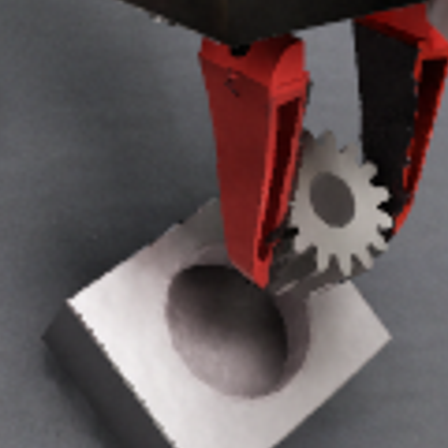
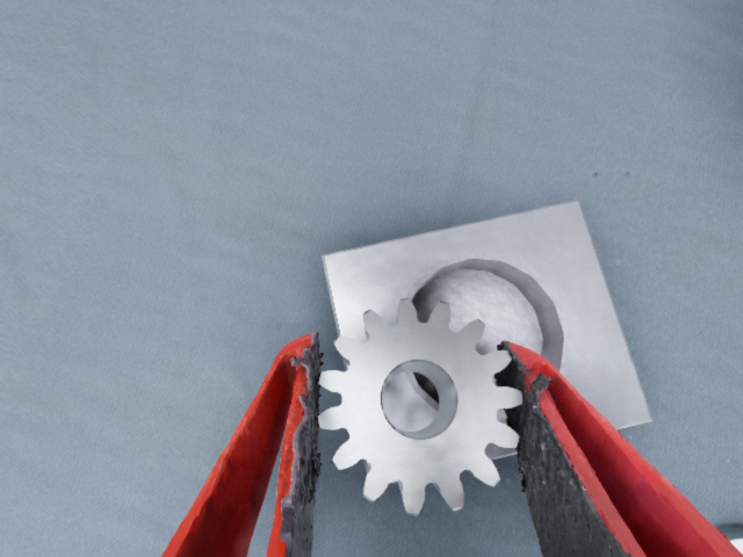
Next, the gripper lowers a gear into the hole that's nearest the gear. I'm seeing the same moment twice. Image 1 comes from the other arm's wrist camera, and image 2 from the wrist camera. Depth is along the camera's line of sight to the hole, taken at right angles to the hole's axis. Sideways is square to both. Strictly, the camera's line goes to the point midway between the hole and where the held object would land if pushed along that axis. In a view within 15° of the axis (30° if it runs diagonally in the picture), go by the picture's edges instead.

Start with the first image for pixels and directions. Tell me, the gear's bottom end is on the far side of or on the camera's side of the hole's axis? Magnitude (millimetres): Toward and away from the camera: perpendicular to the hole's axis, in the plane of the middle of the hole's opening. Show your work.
The first image: leading end at [287, 229], hole at [240, 319]
The second image: leading end at [410, 401], hole at [483, 336]
Let g be the gap along the axis, d the offset away from the first image's camera, and s the offset downward in the first image
s ≈ -10.3 mm
In the first image it looks 27.7 mm out along the axis: 0.52 g + 0.85 d + 0.03 s = 27.7
In the second image it looks -21.8 mm out along the axis: 0.27 g - 0.96 d - 0.1 s = -21.8
Solving: g = 10.3 mm, d = 26.7 mm
Answer: Far side, 26.7 mm

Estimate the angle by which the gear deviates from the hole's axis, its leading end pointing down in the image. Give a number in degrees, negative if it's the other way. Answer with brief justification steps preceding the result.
Leading end at [287, 229]
20 mm back along its center line: [322, 206]
If it were straight, that would be at [317, 199]
The difference has a component of 8.8 px down in the image
At about 3.62 px/mm, that's 8.8 / 3.62 = 2.4 mm
Its rear end leans asin(2.4 / 20) = 7° that way, so its leading end points up in the image
Answer: -7

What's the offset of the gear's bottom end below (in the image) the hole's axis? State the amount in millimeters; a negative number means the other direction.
-10.3

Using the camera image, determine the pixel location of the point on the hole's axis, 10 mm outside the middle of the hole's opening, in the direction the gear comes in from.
[254, 307]

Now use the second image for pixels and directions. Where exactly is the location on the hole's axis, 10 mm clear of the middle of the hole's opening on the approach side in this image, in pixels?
[493, 334]

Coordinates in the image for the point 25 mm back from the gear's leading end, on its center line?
[418, 398]

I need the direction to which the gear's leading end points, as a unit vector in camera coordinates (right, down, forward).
[0.02, 0.30, 0.95]

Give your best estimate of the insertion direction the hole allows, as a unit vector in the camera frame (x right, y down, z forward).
[0.00, 0.19, 0.98]

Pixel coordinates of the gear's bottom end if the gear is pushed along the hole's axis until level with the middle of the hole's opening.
[406, 397]

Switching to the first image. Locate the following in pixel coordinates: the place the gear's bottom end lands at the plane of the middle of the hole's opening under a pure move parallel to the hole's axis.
[272, 243]
